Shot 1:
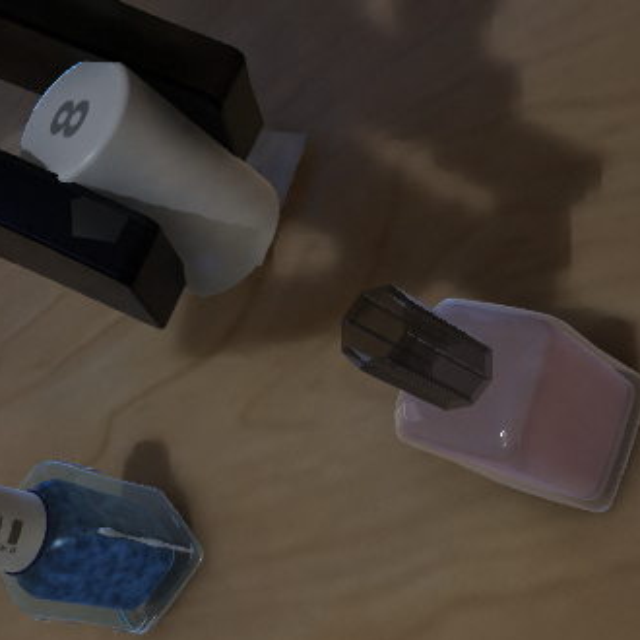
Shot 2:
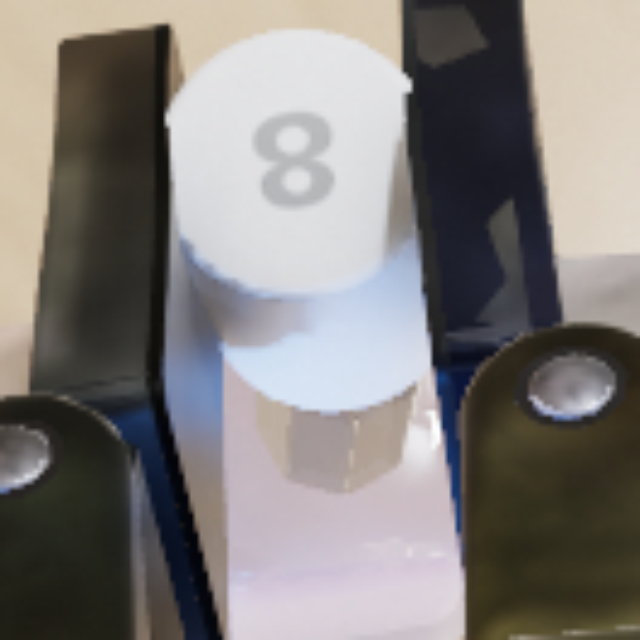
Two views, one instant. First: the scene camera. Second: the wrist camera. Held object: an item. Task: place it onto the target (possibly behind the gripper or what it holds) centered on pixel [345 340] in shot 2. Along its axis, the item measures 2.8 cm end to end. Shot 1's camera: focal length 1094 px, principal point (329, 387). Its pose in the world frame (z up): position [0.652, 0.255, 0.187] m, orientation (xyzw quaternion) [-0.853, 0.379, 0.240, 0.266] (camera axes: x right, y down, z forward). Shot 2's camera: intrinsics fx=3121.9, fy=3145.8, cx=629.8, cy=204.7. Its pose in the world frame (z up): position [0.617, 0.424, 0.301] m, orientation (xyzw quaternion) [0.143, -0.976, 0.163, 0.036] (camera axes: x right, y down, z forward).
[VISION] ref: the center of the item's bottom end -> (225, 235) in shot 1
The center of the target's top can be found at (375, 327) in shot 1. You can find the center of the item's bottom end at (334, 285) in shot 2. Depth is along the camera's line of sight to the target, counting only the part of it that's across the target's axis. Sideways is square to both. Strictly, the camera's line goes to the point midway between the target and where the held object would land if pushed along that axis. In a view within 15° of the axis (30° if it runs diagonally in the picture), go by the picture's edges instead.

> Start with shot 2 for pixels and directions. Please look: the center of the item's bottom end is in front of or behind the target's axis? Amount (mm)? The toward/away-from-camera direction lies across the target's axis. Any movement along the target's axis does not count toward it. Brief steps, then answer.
Shot 2: leading end at (334, 285), target at (345, 340)
Shot 1: leading end at (225, 235), target at (375, 327)
Let g be the gap along the axis, d the offset away from shot 2's camera, and s the offset to the right in shot 2
s ≈ -1.2 mm
In shot 2 it looks 3.7 mm out along the axis: 0.27 g + 0.96 d + 0.01 s = 3.7
In shot 1 it looks 22.9 mm out along the axis: 0.66 g - 0.75 d + 0.01 s = 22.9
Solving: g = 29.6 mm, d = -4.5 mm
So: 4.5 mm in front
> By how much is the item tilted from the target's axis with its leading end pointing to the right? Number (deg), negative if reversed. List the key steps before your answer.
Leading end at (334, 285)
20 mm back along its center line: (306, 197)
If it were straight, that would be at (342, 193)
The difference has a component of 35.7 px to the left
At about 16.08 px/mm, that's 35.7 / 16.08 = 2.2 mm
Its rear end leans asin(2.2 / 20) = 6° that way, so its leading end points to the right
So: 6
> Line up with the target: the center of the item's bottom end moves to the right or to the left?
right
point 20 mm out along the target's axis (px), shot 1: (288, 280)
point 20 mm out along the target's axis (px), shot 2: (353, 266)
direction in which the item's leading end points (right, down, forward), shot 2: [0.00, 0.29, 0.96]
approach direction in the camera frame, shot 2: [-0.12, 0.31, 0.94]
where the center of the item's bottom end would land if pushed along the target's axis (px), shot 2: (324, 394)
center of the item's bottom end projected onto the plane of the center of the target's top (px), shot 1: (359, 309)
